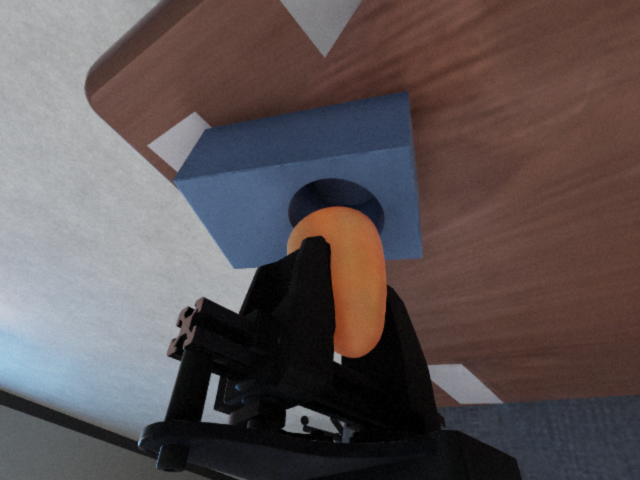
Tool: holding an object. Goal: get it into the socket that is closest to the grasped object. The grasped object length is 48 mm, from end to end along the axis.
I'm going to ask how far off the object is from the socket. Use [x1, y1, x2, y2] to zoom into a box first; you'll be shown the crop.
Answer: [180, 110, 440, 370]
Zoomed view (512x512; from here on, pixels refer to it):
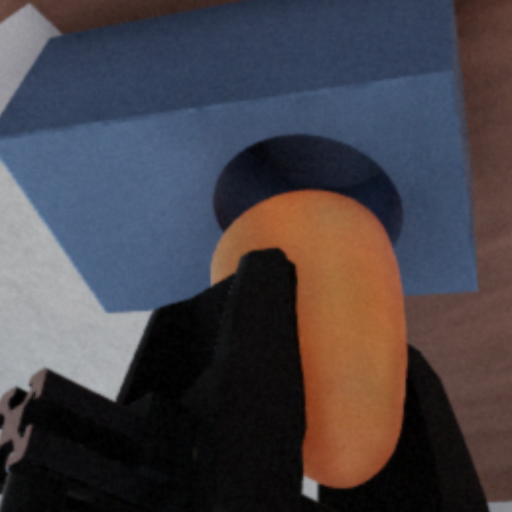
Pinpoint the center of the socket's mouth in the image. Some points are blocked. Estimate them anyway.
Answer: [307, 212]
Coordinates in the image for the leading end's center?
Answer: [301, 263]
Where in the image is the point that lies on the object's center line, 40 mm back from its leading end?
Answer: [339, 435]
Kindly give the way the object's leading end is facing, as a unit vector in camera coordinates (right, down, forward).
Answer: [-0.12, -0.65, 0.75]
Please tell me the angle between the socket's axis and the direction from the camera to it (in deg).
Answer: 45°
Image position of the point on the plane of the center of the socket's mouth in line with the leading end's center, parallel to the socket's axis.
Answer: [307, 229]
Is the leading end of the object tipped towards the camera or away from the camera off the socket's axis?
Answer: away
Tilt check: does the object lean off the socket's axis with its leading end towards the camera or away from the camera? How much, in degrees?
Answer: away, 8°
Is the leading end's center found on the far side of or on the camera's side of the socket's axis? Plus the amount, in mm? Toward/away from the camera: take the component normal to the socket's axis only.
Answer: far side, 4.8 mm
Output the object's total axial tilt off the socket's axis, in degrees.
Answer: 17°
